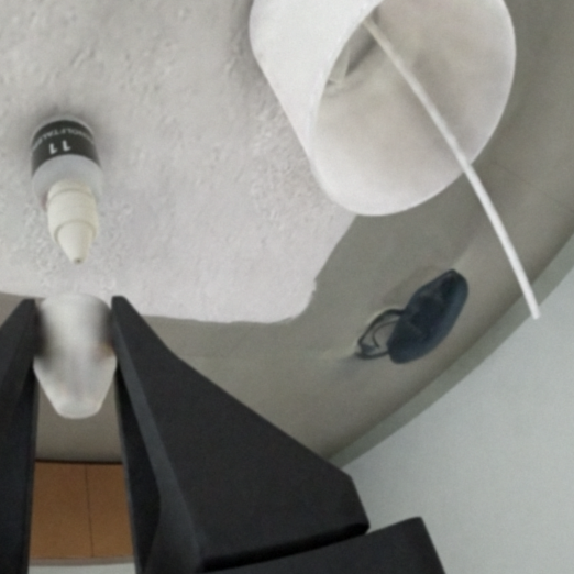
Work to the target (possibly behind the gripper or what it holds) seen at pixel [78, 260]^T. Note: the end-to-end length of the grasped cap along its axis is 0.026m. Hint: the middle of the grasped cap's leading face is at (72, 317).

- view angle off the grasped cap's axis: 51°
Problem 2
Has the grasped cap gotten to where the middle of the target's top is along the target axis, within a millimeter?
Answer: no
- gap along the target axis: 12.4 mm
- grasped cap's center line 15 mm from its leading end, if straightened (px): (75, 370)
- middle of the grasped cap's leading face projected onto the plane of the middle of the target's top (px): (69, 279)
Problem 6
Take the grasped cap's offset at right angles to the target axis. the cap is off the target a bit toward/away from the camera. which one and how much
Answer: away, 6.9 mm
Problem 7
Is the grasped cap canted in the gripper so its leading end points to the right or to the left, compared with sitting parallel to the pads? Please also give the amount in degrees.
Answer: 2° left
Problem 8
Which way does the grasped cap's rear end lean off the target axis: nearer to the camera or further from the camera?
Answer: nearer
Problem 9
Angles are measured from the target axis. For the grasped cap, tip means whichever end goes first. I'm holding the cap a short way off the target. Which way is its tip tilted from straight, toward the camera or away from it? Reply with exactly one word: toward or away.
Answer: away
